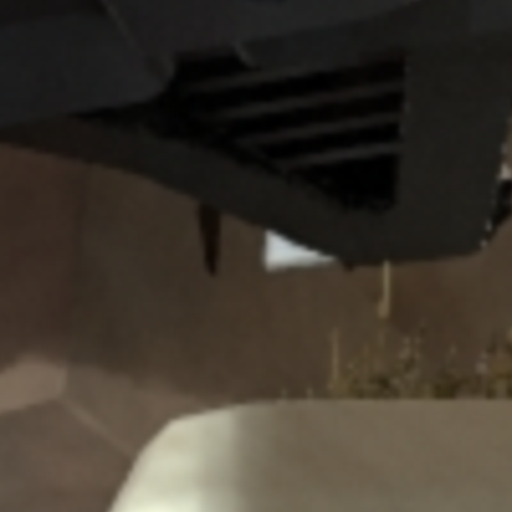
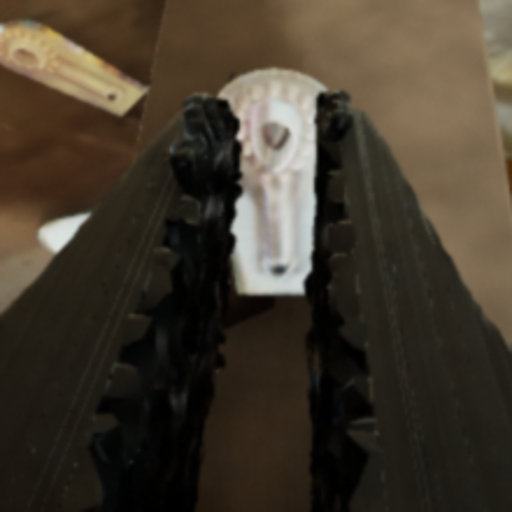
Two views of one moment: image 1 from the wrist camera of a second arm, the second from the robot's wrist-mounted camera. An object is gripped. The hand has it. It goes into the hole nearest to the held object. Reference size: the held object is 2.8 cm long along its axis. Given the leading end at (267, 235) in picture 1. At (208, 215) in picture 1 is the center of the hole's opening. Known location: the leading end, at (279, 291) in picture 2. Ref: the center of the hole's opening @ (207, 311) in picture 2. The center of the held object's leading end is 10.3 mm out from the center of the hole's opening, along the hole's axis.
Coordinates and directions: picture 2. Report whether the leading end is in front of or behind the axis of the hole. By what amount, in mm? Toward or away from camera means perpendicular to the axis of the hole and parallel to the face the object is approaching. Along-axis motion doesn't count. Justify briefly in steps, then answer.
Picture 2: leading end at (279, 291), hole at (207, 311)
Picture 1: leading end at (267, 235), hole at (208, 215)
Let g be the gap along the axis, d the offset away from picture 2's camera, and s the offset to the right in picture 2
s ≈ 7.5 mm
In picture 2 it looks 0.8 mm out along the axis: 0.53 g + 0.85 d - 0.05 s = 0.8
In picture 1 it looks 5.5 mm out along the axis: 0.89 g + 0.38 d - 0.24 s = 5.5
Solving: g = 10.4 mm, d = -5.1 mm
Final answer: 5.1 mm in front

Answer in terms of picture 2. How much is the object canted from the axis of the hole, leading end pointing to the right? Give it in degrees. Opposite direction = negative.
0

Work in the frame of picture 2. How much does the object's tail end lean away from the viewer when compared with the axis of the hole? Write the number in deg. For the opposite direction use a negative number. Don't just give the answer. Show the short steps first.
If it were straight, the object would be seen about 33° from end-on
It's seen about 39° from end-on
Its tail end leans 39 - 33 = 6° away from the viewer, so its leading end points toward the viewer
Final answer: 6

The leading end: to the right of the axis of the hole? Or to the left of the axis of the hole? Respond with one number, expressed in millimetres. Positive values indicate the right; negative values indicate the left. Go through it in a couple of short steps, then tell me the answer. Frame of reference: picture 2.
Leading end at (279, 291), hole at (207, 311)
Gap along the axis ≈ 10.3 mm
Pushed straight in, it lands at (280, 349)
Its miss has a component of 70.8 px to the right
Scale that way ≈ 9.38 px/mm
Offset = 70.8 / 9.38 = 7.5 mm
Final answer: 7.5

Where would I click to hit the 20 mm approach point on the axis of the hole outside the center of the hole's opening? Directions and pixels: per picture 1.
(366, 173)

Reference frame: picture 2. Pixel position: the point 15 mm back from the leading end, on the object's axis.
(276, 180)

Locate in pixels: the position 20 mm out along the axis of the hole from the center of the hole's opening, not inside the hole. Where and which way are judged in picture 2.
(198, 192)

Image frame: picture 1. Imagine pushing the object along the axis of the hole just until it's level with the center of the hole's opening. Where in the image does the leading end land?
(184, 257)

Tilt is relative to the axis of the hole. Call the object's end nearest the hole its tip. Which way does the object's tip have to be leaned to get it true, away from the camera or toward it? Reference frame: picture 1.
Away

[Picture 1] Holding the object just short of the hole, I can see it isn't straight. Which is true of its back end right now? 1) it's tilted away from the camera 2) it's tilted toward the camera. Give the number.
1
